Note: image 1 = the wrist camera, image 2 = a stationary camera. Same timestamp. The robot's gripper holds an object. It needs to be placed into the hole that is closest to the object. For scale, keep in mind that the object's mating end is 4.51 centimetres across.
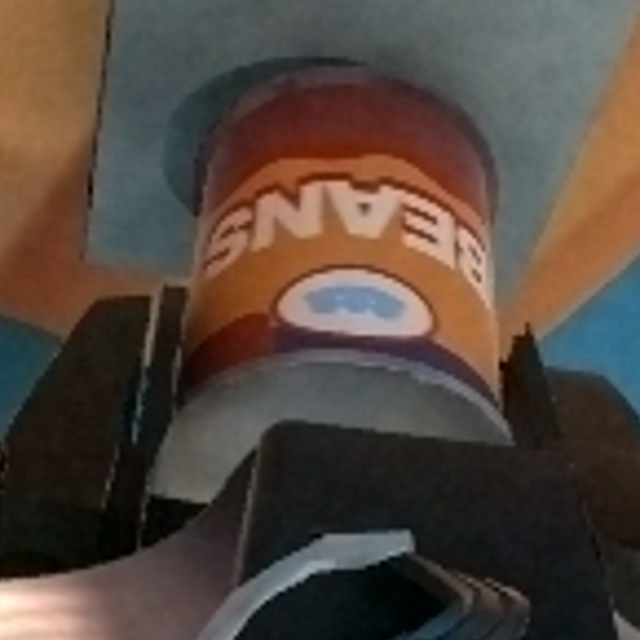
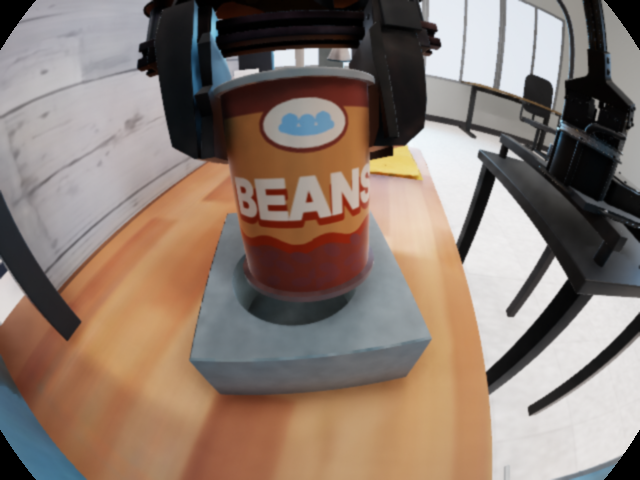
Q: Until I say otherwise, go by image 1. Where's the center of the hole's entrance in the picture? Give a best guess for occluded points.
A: (312, 162)
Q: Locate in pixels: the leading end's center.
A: (345, 189)
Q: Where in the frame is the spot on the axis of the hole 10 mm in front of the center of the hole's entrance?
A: (310, 214)
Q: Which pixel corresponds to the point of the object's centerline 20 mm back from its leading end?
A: (342, 280)
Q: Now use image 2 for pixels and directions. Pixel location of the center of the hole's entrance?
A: (294, 272)
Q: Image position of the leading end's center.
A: (308, 259)
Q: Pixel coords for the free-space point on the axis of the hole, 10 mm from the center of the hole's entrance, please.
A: (292, 250)
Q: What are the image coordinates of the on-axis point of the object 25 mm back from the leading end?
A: (301, 189)
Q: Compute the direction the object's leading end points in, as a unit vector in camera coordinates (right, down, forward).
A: [0.06, 0.89, 0.46]
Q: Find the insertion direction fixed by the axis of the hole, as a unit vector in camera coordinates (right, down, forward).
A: [0.00, 0.79, 0.61]
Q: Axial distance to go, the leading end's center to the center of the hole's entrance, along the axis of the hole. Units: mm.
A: 4.9 mm
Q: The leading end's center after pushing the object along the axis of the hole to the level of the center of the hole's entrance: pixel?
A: (308, 269)
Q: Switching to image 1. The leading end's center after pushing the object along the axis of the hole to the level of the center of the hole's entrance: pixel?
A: (346, 164)
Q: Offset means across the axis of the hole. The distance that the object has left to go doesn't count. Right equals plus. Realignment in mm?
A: -5.1 mm
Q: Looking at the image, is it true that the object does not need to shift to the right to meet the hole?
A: Yes
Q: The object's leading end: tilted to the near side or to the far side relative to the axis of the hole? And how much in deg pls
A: 11° to the far side
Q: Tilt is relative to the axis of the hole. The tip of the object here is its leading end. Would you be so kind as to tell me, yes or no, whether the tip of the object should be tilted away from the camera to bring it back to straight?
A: No
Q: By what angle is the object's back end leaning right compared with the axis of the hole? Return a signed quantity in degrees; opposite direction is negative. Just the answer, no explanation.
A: -1
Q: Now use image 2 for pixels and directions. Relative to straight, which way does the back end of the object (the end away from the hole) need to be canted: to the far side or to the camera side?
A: Camera side
